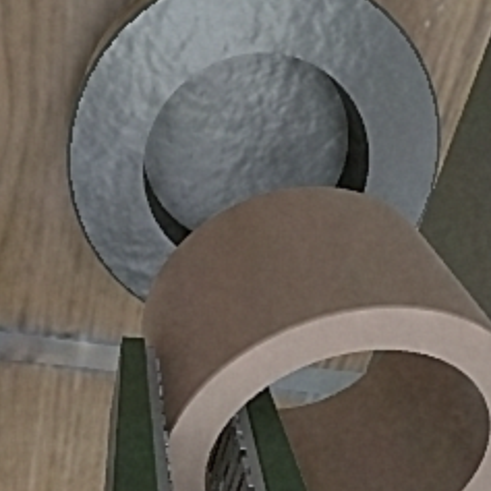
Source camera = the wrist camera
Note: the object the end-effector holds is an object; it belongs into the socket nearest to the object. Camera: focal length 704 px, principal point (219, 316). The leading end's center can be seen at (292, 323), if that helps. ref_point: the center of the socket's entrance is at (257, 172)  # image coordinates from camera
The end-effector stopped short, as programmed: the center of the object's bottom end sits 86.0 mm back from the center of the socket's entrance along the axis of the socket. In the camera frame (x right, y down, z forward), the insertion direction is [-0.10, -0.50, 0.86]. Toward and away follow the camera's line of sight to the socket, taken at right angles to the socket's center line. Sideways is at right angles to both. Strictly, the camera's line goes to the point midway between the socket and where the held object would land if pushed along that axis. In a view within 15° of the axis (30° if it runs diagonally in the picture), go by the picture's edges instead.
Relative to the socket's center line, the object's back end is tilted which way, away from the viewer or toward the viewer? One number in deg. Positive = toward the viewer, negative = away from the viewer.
-6
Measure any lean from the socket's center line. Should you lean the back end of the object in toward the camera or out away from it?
toward
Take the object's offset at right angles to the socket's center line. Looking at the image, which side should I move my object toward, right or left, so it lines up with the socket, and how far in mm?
Right, 7.5 mm
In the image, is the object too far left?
Yes
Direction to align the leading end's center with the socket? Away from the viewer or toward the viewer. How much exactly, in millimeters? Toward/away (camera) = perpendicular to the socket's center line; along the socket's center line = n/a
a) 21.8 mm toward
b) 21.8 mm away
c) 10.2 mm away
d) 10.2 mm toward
d
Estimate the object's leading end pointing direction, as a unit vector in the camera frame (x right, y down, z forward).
[-0.15, -0.57, 0.81]
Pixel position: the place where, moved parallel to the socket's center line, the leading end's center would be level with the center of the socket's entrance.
(248, 205)
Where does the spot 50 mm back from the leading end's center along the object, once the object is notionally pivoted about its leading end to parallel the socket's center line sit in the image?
(338, 449)
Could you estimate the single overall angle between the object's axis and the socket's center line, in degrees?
6°
